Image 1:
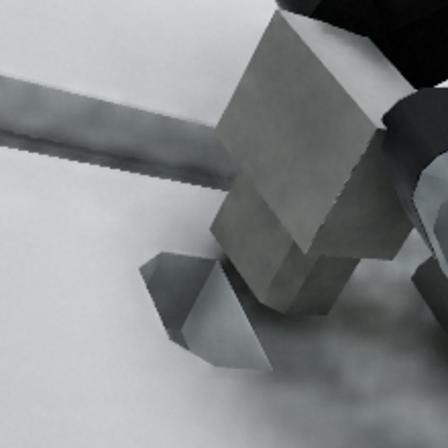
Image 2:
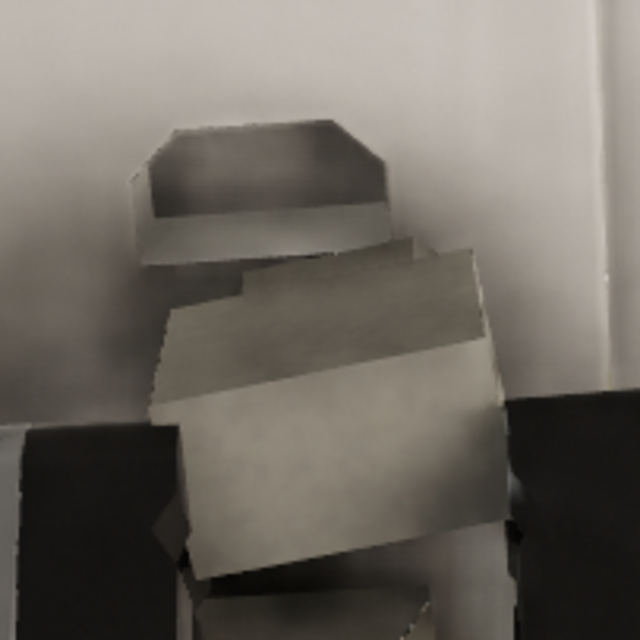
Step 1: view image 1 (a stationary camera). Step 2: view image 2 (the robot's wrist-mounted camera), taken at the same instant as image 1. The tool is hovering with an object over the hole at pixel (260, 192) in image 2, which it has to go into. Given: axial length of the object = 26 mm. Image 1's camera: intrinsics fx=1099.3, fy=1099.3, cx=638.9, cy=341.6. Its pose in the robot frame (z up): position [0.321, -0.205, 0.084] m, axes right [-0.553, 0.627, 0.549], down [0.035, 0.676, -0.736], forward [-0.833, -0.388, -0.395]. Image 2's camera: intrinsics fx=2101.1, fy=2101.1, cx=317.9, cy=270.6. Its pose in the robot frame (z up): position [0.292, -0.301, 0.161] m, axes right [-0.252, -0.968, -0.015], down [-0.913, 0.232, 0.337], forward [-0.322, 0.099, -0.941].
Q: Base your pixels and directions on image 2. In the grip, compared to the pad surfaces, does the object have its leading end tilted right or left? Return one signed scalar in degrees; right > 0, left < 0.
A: -0.2
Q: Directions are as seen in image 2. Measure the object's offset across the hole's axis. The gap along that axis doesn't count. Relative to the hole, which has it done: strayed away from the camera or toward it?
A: away
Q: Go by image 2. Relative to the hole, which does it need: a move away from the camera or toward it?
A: toward
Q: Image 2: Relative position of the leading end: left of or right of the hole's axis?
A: right
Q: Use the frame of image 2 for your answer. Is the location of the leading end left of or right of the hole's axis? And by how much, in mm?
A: right, 6.5 mm
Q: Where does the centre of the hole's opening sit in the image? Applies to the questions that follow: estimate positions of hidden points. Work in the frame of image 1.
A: (200, 307)
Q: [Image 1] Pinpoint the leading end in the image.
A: (264, 266)
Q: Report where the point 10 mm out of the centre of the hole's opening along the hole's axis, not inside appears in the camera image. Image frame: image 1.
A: (238, 235)
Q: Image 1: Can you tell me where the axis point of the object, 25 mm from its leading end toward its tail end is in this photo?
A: (365, 87)
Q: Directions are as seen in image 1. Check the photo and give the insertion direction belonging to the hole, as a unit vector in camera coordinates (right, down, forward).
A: [-0.55, 0.74, 0.40]
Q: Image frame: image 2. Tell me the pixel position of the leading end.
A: (340, 305)
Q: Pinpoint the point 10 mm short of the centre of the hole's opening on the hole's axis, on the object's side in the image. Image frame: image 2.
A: (254, 235)
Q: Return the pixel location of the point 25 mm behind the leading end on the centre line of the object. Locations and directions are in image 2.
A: (337, 453)
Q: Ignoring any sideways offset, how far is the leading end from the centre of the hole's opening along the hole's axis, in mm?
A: 2.8 mm
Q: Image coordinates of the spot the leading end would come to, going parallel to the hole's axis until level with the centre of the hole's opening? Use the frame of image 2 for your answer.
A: (340, 292)
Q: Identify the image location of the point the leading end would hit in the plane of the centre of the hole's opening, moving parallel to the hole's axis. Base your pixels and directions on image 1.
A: (254, 285)
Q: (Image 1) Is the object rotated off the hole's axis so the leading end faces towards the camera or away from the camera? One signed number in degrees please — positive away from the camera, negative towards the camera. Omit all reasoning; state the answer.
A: -0.4
